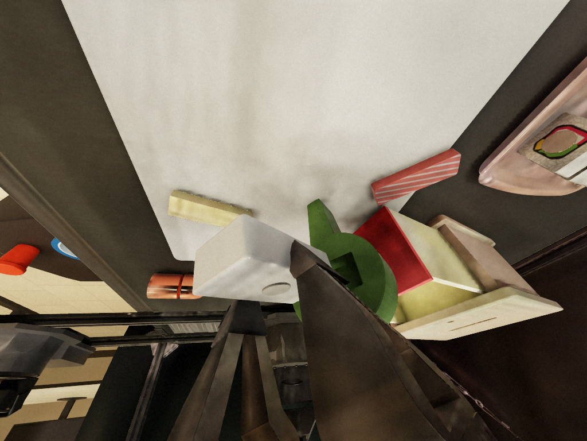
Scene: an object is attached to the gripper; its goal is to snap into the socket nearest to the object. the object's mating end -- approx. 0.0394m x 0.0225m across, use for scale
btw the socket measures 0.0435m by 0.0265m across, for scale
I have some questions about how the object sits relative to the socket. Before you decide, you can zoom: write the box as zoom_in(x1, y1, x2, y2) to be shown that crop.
zoom_in(160, 130, 390, 360)
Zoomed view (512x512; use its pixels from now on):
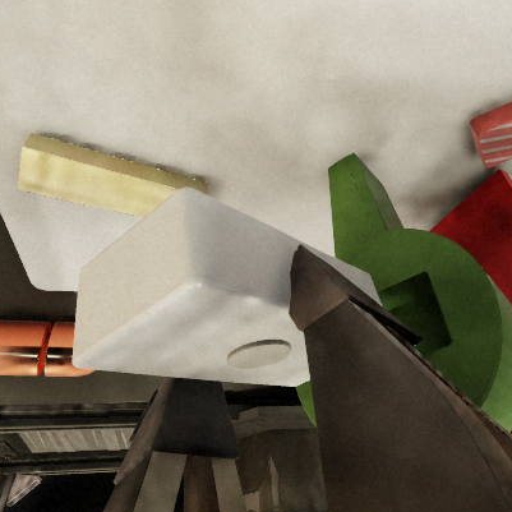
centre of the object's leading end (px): (333, 330)
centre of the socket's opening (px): (380, 328)
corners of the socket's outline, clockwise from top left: (323, 316), (426, 270), (453, 343), (333, 387)
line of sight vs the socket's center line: 34°
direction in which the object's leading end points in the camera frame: [0.60, 0.36, 0.72]
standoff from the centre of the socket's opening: 14.8 mm
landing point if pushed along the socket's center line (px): (356, 344)
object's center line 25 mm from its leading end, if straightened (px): (285, 302)
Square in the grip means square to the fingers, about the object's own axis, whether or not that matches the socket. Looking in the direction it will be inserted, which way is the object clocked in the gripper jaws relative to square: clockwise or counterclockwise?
Clockwise
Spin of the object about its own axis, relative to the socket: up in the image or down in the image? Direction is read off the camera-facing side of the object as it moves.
up
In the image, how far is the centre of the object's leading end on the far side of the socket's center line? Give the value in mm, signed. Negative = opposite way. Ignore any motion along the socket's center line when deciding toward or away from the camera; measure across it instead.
5.0
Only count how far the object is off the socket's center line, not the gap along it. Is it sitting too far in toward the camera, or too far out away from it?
Too far out away from it
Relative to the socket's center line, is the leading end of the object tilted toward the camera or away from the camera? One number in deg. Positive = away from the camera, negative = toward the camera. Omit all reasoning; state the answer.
7
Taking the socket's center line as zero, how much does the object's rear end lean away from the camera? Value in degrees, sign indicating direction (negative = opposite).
-7
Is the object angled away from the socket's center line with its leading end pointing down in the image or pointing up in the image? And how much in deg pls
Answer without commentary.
8° up
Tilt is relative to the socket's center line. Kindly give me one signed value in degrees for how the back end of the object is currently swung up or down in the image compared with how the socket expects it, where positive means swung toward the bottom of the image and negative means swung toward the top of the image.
+8°
